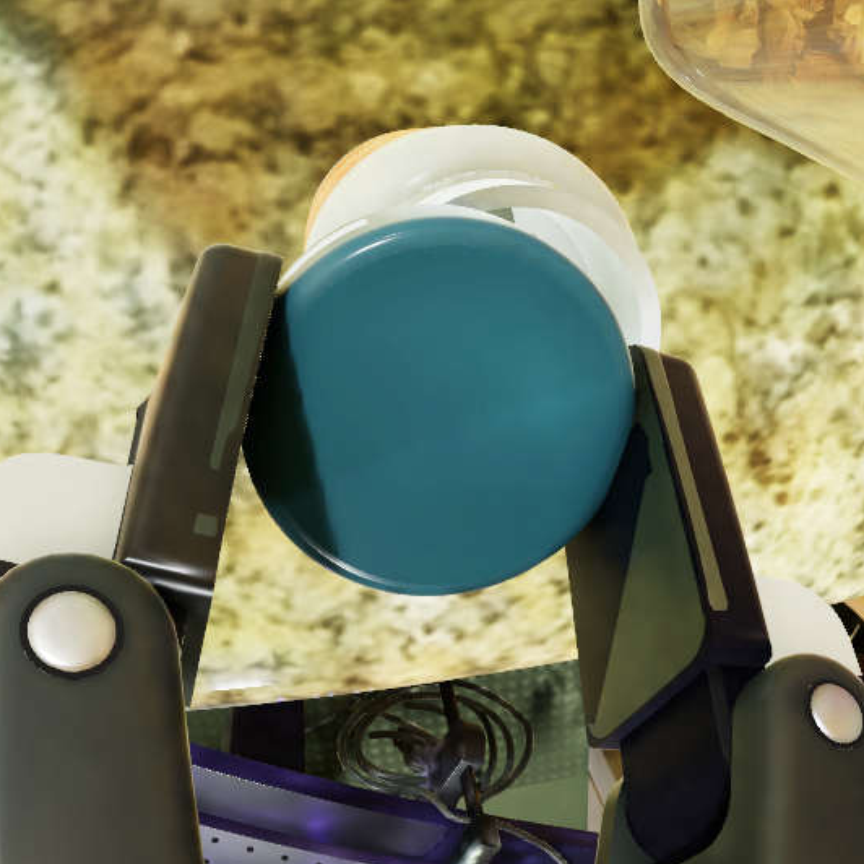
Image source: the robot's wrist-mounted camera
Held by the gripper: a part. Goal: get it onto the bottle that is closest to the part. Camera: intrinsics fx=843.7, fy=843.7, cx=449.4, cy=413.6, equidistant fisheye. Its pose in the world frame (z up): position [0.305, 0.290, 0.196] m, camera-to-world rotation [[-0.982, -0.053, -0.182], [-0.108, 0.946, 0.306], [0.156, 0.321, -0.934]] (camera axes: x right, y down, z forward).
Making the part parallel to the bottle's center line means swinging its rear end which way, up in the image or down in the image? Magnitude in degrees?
0.8 degrees up
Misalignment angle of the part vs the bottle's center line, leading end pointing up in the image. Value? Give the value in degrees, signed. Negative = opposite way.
0.8
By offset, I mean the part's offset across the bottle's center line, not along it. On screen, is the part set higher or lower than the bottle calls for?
lower
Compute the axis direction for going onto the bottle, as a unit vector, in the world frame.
[0.00, 0.00, -1.00]
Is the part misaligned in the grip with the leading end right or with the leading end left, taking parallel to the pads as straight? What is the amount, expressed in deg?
0.2 degrees right
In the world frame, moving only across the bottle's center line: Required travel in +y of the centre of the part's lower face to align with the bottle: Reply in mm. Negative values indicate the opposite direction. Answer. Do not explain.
-4.1
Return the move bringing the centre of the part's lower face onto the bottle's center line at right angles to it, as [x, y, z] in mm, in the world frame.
[-10.8, -4.1, 0.0]
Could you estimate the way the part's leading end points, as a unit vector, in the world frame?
[0.00, -0.01, -1.00]
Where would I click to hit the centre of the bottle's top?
(516, 341)
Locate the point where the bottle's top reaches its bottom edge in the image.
(512, 486)
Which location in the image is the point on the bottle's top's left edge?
(357, 347)
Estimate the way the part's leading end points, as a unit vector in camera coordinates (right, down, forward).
[-0.16, -0.33, 0.93]
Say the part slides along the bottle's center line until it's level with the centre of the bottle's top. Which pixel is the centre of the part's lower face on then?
(420, 369)
